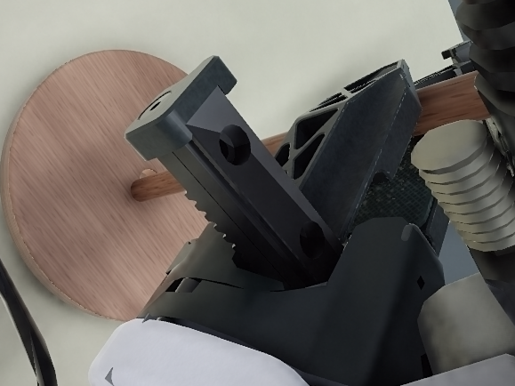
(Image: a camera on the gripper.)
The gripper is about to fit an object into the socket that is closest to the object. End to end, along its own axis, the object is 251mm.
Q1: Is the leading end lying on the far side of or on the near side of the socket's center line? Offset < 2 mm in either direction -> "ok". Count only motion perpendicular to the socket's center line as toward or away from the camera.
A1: Near side
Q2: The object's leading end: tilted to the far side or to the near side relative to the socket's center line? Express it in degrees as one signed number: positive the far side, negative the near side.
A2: 1
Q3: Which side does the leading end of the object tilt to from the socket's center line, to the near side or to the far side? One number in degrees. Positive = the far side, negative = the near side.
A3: 1
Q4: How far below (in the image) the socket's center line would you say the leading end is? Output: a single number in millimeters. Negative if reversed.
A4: 3.5
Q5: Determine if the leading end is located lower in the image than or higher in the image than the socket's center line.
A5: Lower
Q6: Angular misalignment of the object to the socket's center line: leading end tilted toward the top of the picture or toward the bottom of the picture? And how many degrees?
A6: 0°
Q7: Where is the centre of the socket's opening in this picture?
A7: (150, 180)
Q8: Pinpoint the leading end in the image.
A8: (140, 190)
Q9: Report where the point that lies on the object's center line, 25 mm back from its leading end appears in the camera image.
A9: (166, 183)
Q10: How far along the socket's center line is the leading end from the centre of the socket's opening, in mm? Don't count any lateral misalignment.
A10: 0.3 mm
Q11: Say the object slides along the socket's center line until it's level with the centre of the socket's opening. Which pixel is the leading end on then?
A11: (139, 190)
